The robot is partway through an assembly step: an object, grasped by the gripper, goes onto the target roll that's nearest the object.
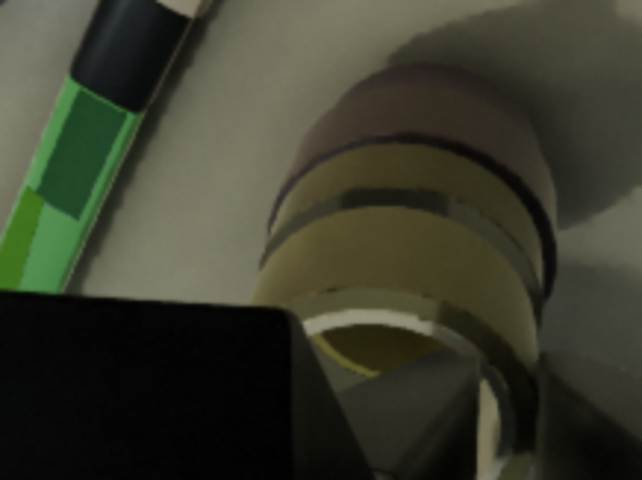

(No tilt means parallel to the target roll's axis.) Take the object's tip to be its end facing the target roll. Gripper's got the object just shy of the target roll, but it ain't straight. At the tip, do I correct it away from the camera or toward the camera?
Toward
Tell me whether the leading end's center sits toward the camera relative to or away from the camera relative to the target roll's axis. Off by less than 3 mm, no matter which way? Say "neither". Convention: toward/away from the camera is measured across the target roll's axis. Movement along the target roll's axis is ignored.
toward
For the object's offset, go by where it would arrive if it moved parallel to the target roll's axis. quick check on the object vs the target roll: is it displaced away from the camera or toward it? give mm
toward the camera, 8.0 mm
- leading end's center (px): (390, 333)
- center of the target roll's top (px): (397, 309)
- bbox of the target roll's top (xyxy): [257, 186, 541, 414]
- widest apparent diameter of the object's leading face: 287 px
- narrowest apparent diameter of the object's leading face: 238 px
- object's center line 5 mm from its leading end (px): (387, 357)
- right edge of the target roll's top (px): (540, 334)
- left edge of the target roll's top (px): (254, 283)
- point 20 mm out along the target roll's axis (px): (378, 415)
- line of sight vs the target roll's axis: 39°
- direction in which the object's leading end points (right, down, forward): [0.03, -0.37, 0.93]
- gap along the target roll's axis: 14.5 mm
